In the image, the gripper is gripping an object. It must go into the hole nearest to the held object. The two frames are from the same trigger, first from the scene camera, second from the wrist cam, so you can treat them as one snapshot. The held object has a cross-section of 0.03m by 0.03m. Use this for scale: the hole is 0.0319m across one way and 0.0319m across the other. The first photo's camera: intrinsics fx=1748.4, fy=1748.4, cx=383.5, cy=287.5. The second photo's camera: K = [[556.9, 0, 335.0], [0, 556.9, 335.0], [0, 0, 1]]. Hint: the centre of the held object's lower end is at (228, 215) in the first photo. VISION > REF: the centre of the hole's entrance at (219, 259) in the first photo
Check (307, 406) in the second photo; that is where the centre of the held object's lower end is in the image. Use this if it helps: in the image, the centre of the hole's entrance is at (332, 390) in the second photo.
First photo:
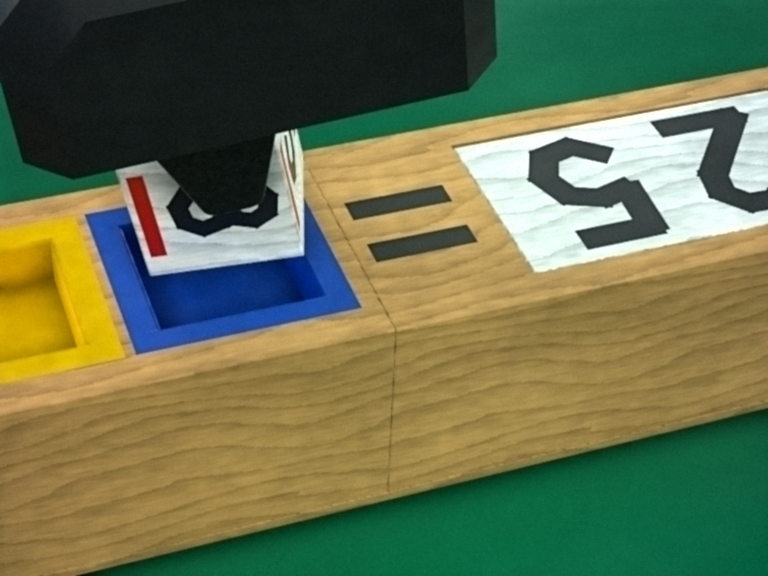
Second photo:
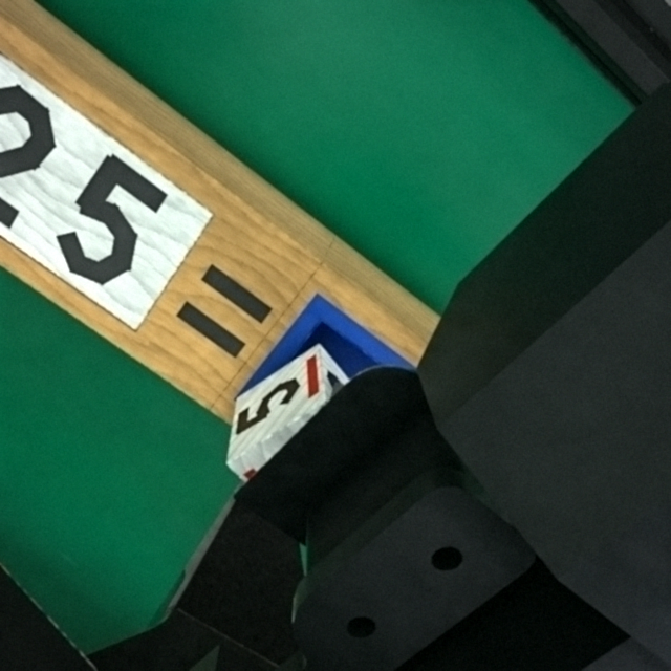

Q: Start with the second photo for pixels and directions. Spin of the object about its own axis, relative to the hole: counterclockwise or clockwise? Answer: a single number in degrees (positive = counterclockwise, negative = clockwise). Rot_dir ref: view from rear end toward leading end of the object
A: -18
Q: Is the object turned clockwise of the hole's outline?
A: Yes.
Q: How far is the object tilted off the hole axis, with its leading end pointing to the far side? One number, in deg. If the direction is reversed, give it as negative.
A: -4
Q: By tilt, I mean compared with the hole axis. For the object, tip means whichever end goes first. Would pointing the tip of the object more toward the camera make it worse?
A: Yes
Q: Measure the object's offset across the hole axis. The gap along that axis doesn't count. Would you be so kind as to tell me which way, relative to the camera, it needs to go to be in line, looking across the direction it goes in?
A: Toward the camera
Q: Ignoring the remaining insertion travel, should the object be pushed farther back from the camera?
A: No.
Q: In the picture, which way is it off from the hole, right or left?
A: left
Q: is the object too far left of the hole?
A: yes
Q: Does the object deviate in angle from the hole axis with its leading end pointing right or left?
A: Left
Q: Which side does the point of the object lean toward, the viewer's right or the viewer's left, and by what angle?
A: The viewer's left, 10°
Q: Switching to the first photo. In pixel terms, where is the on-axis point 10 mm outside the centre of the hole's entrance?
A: (218, 219)
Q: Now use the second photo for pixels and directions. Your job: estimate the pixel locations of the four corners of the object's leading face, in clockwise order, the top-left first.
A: (236, 398), (319, 342), (377, 413), (297, 462)
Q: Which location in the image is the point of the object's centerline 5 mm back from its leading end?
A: (308, 415)
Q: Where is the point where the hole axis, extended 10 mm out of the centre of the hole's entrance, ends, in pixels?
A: (329, 405)
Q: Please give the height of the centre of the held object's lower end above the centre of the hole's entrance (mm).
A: 6 mm
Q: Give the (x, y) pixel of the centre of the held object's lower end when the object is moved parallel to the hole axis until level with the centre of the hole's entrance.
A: (310, 397)
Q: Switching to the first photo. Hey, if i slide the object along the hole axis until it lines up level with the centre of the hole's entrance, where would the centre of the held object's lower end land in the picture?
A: (229, 237)
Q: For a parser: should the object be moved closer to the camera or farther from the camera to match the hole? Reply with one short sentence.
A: It should be moved closer to the camera.
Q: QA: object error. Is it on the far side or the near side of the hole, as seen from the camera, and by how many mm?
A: Far side, 7 mm
